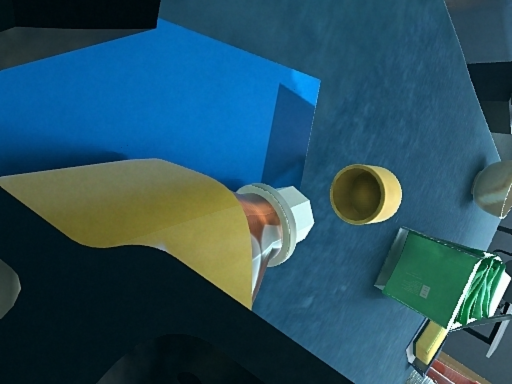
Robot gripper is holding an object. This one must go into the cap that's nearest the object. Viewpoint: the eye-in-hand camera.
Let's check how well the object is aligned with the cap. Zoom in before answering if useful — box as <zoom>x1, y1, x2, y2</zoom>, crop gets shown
<zoom>130, 80, 430, 380</zoom>
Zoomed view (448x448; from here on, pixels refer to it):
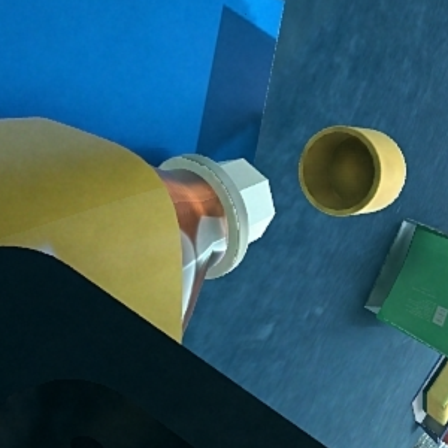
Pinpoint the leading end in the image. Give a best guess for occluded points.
(239, 198)
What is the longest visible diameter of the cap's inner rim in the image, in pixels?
79
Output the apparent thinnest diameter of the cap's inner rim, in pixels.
72
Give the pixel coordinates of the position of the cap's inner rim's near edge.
(375, 168)
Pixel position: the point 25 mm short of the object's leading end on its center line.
(176, 225)
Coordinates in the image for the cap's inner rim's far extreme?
(302, 173)
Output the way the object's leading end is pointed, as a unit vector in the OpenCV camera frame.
[0.71, -0.22, 0.67]
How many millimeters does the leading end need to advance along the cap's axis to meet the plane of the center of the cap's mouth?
37 mm
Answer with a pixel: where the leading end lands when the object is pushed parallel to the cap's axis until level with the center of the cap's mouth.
(313, 193)
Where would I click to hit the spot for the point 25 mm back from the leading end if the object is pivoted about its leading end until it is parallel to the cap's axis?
(170, 203)
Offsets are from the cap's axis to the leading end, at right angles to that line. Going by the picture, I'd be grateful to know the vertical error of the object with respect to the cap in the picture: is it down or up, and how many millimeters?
Down, 7 mm
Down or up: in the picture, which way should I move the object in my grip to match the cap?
up
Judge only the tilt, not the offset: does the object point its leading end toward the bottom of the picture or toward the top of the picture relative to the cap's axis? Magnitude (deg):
12.6° up
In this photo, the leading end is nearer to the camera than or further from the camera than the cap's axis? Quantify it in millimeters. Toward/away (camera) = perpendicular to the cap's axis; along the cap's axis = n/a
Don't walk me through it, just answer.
9 mm further
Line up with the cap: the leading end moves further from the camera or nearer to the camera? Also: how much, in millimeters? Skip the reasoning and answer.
9 mm nearer
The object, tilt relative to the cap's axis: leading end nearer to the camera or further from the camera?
further
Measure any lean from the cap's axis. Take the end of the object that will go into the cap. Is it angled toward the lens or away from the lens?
Away from the lens
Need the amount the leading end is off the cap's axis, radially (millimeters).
12
